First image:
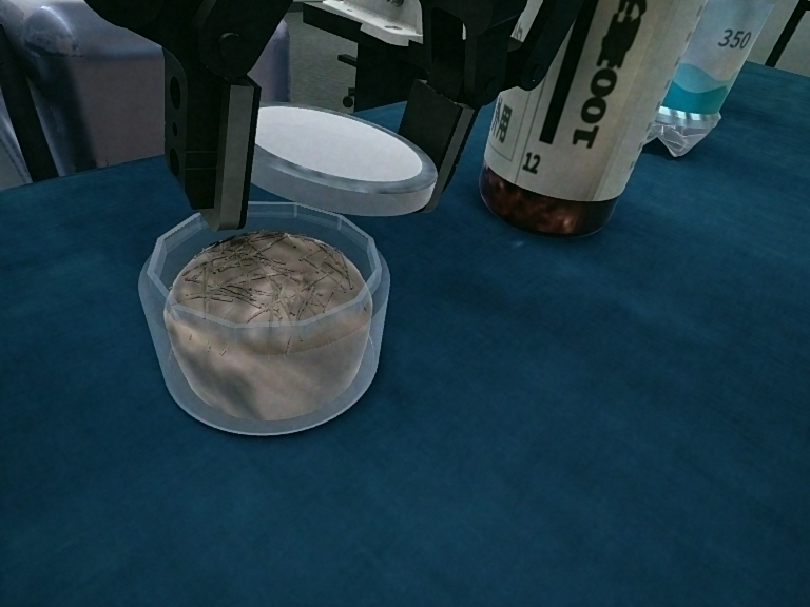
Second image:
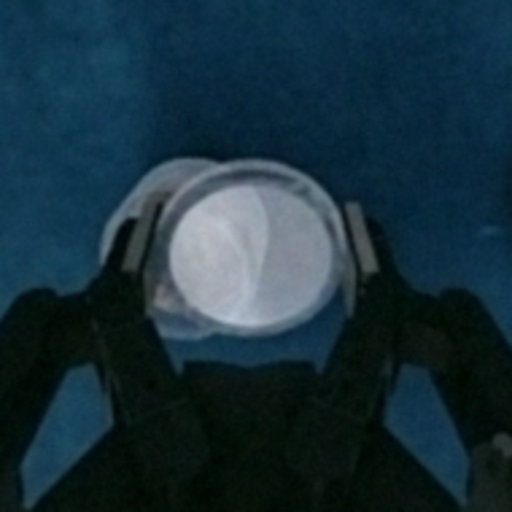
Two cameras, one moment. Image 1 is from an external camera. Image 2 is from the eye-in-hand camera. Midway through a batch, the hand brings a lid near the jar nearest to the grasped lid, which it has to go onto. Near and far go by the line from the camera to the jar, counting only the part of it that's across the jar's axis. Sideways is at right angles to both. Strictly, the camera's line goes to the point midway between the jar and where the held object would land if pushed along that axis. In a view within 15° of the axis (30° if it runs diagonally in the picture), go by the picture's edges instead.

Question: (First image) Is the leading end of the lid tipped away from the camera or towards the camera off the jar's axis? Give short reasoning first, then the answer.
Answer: Leading end at [330, 164]
10 mm back along its center line: [337, 130]
If it were straight, that would be at [331, 130]
The difference has a component of 0.6 px away from the camera
At about 1.33 px/mm, that's 0.6 / 1.33 = 0.5 mm
Its tail end leans asin(0.5 / 10) = 3° that way, so its leading end points towards the camera
Answer: Towards

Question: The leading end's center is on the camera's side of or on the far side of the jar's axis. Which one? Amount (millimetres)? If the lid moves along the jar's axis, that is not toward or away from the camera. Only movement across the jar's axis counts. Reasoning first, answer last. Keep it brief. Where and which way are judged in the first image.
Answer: The first image: leading end at [330, 164], jar at [270, 253]
The second image: leading end at [250, 244], jar at [173, 274]
Let g be the gap along the axis, d the offset away from the first image's camera, and s the offset to the right in the first image
s ≈ 15.8 mm
In the first image it looks 25.6 mm out along the axis: 0.83 g + 0.56 d - 0.04 s = 25.6
In the second image it looks -18.4 mm out along the axis: 0.62 g - 0.78 d + 0.07 s = -18.4
Solving: g = 9.6 mm, d = 32.6 mm
Answer: Far side, 32.6 mm
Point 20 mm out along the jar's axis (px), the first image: [266, 178]
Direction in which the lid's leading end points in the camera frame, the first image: [-0.27, 0.79, 0.55]
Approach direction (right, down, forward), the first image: [-0.13, 0.77, 0.62]
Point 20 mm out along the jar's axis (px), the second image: [156, 311]
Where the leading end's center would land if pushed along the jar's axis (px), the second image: [255, 228]
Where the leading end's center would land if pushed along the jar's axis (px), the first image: [329, 194]
